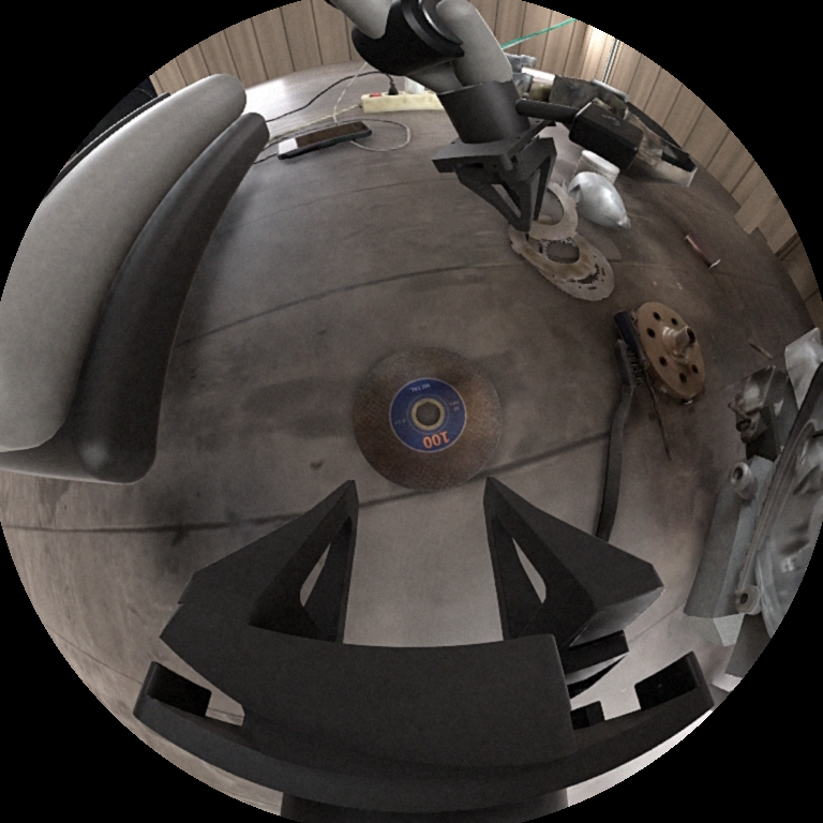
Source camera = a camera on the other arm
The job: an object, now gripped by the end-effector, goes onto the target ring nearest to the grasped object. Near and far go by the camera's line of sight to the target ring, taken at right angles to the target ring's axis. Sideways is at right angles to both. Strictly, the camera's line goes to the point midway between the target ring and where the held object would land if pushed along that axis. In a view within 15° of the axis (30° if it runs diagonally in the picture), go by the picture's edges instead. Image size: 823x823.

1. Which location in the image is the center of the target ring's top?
(553, 243)
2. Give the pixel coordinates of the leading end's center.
(537, 202)
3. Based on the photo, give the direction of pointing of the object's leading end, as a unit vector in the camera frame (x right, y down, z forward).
[-0.05, -0.05, 1.00]
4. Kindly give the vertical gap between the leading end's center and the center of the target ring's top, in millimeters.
22
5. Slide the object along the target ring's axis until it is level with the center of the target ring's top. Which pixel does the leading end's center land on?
(531, 217)
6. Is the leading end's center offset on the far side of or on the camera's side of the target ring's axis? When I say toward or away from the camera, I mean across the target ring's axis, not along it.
Far side
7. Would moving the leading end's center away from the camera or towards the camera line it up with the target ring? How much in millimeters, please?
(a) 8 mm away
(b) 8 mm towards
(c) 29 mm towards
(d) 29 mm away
c
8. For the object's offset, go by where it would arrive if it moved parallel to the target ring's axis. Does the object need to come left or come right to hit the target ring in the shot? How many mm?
Right, 31 mm
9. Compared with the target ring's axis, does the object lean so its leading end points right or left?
Left
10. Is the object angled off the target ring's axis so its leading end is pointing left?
Yes
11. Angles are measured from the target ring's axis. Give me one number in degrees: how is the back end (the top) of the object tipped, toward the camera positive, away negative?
+16°
